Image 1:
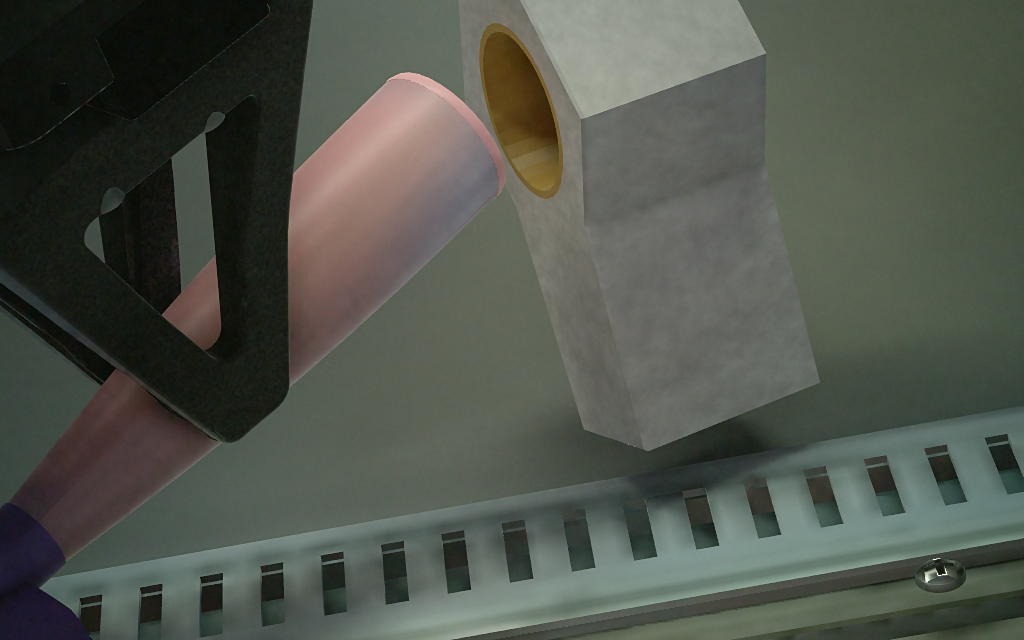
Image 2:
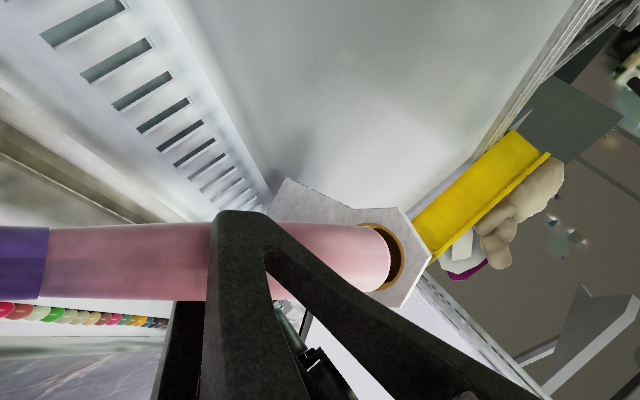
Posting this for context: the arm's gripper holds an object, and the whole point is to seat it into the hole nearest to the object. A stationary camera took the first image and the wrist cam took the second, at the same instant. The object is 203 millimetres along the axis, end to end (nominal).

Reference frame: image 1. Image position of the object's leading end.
(452, 131)
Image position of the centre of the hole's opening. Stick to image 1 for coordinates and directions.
(520, 111)
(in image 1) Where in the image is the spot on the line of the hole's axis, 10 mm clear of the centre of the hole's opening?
(470, 129)
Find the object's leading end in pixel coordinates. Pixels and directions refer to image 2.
(364, 257)
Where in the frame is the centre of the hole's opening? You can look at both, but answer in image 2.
(370, 255)
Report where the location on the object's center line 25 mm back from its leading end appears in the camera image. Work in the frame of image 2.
(326, 260)
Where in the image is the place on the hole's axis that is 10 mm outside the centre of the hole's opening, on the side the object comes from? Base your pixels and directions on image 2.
(365, 256)
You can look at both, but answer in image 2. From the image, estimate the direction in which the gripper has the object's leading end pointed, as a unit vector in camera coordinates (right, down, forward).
[0.69, 0.08, 0.72]
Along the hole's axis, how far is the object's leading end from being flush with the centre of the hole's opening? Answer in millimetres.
13 mm
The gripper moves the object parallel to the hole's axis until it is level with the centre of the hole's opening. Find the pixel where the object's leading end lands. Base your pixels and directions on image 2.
(371, 256)
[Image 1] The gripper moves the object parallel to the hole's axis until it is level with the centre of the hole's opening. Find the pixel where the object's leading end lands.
(519, 108)
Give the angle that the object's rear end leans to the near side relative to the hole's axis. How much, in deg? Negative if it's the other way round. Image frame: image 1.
+10
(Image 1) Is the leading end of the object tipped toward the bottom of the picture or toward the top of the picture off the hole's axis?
Up
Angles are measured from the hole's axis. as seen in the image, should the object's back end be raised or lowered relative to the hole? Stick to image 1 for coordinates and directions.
it should be raised.
